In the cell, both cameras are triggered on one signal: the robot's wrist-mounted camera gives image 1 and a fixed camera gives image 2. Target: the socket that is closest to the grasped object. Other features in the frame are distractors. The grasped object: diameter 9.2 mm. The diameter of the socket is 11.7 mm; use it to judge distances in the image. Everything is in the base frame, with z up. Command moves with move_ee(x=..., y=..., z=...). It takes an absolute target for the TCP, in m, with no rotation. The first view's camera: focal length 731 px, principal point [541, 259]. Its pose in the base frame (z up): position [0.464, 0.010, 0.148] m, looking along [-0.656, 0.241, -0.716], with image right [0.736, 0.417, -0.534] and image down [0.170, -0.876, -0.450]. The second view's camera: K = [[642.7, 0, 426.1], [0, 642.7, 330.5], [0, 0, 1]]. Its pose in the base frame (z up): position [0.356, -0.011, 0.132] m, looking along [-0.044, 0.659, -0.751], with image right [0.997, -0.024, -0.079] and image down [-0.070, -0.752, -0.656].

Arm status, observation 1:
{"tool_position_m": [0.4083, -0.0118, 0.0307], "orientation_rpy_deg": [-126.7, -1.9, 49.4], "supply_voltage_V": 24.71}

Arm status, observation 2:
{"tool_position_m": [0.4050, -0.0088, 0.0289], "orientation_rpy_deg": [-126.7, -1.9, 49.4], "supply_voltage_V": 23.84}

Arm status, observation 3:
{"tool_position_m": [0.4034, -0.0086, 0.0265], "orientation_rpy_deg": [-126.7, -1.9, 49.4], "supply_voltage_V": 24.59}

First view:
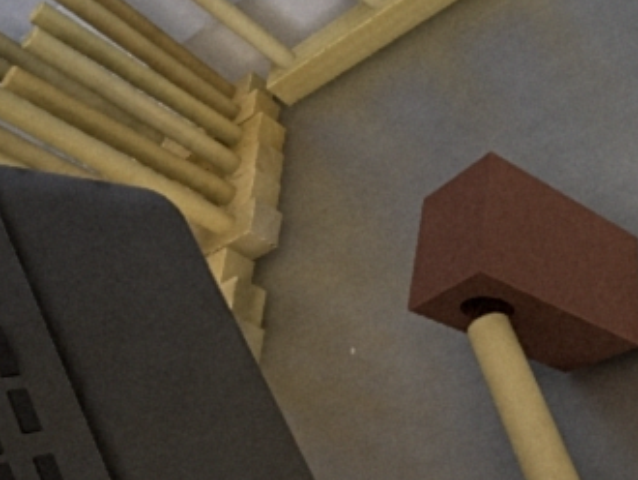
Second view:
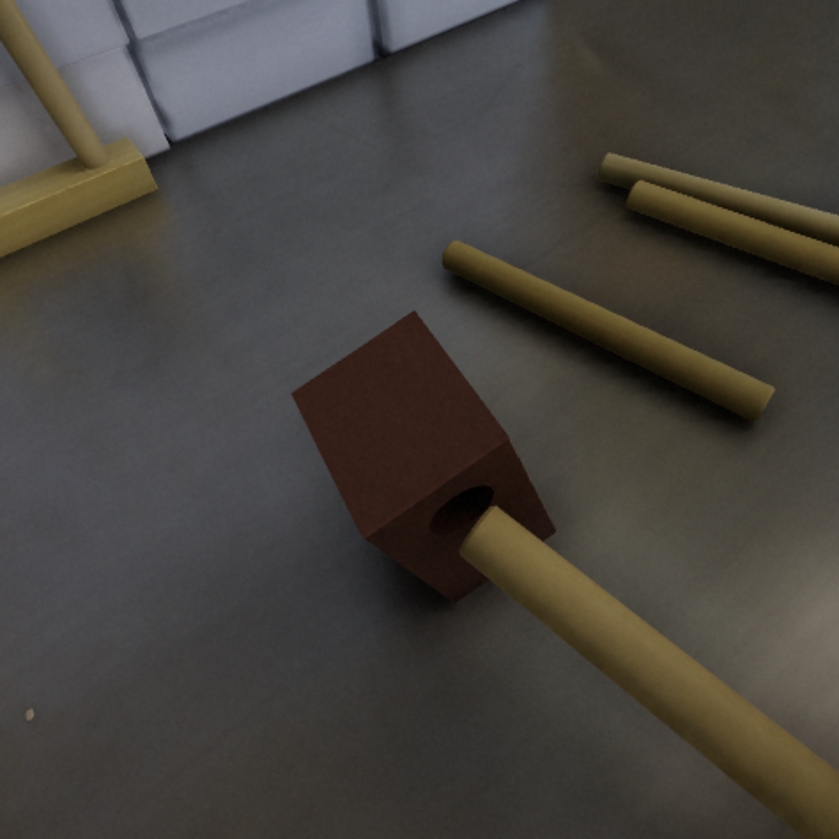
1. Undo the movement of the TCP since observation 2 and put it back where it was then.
move_ee(x=0.4050, y=-0.0088, z=0.0289)
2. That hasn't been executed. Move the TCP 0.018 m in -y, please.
move_ee(x=0.4034, y=-0.0266, z=0.0265)
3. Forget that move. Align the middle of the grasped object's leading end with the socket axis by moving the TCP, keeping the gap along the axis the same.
move_ee(x=0.4031, y=-0.0087, z=0.0264)
